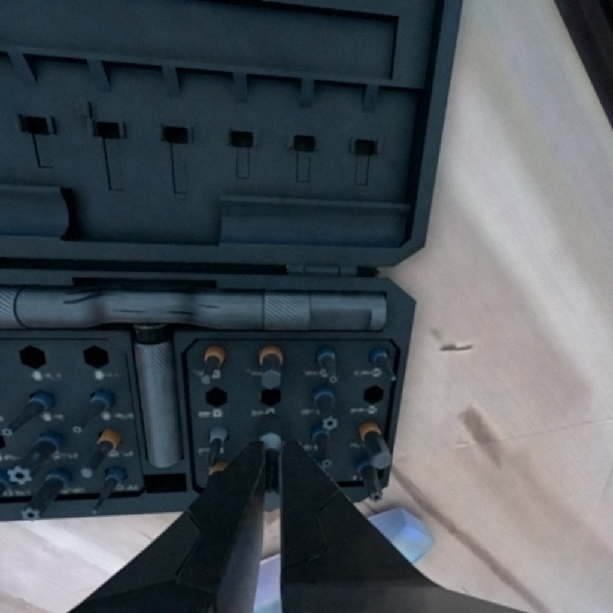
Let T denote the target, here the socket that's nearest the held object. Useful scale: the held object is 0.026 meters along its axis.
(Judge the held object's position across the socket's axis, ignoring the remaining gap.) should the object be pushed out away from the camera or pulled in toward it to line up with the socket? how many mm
pulled in toward the camera, 3.0 mm
